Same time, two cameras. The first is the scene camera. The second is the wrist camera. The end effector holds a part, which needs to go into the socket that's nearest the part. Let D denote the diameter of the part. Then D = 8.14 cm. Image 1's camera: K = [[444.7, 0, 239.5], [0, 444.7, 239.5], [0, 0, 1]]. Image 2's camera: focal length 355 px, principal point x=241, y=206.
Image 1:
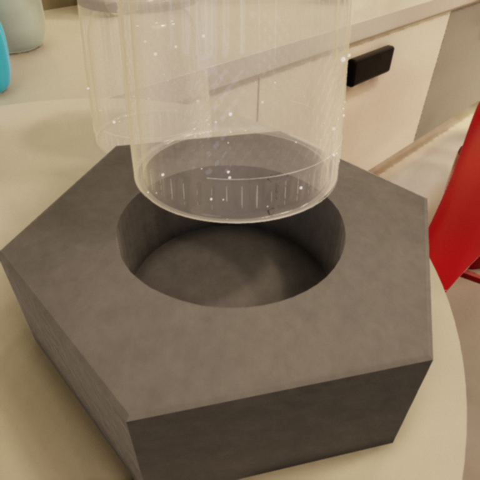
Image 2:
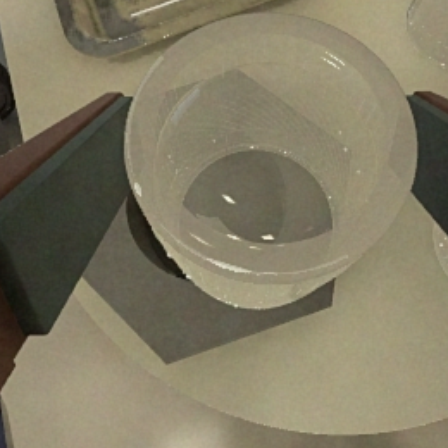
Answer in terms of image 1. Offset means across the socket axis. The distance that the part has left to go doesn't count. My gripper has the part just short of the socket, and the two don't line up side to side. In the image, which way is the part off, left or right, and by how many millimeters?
Right, 1.8 mm

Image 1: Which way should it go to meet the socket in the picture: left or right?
Left

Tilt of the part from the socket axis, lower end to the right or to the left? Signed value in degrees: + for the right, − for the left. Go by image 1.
1

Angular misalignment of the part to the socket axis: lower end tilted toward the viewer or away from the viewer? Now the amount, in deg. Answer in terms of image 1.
toward, 3°

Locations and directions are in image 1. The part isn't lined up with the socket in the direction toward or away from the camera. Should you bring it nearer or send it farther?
Nearer
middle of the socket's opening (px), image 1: x=231, y=222
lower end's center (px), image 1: x=236, y=169
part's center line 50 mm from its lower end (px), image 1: x=236, y=36
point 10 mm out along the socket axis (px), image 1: x=231, y=199
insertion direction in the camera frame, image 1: [-0.01, 0.77, 0.64]
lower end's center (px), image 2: x=255, y=221
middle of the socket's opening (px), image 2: x=205, y=199
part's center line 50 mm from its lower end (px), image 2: x=260, y=188
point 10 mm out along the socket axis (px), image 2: x=202, y=193
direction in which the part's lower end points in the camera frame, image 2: [0.00, 0.27, 0.96]
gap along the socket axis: 5.5 mm
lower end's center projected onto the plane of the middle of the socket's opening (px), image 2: x=255, y=224
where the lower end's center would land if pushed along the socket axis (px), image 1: x=236, y=180

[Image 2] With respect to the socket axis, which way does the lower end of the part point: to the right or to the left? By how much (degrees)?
left, 3°
